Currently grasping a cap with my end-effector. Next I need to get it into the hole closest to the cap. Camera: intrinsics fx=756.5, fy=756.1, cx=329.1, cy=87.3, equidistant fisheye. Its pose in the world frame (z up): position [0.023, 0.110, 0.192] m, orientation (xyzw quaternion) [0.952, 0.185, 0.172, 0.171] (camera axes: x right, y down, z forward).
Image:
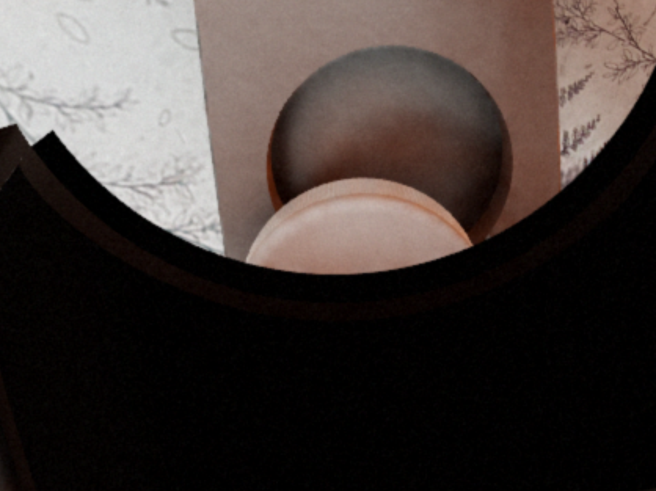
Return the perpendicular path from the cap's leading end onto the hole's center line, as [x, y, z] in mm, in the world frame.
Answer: [-2.3, 19.1, -3.4]
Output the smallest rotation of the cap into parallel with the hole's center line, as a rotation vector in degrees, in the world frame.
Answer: [7, 4, 2]
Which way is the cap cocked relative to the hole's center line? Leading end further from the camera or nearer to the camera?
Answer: further
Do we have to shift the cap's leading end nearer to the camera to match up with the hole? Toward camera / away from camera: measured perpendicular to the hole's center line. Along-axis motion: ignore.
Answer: yes
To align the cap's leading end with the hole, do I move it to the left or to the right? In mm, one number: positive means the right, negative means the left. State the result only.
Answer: 8
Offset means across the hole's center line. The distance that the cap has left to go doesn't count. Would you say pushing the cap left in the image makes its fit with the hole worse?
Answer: Yes
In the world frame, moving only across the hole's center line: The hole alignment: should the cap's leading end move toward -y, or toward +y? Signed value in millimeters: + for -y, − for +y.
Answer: -19
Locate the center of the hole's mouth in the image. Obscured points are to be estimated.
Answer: (390, 169)
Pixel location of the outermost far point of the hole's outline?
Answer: (405, 283)
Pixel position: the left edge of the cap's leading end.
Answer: (243, 311)
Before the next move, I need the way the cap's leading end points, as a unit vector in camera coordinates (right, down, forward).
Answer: [0.02, -0.01, 1.00]
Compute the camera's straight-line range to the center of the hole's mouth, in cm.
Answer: 12.8 cm
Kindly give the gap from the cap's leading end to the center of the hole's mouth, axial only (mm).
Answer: 10
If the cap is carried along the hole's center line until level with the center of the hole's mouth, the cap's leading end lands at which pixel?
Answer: (360, 273)
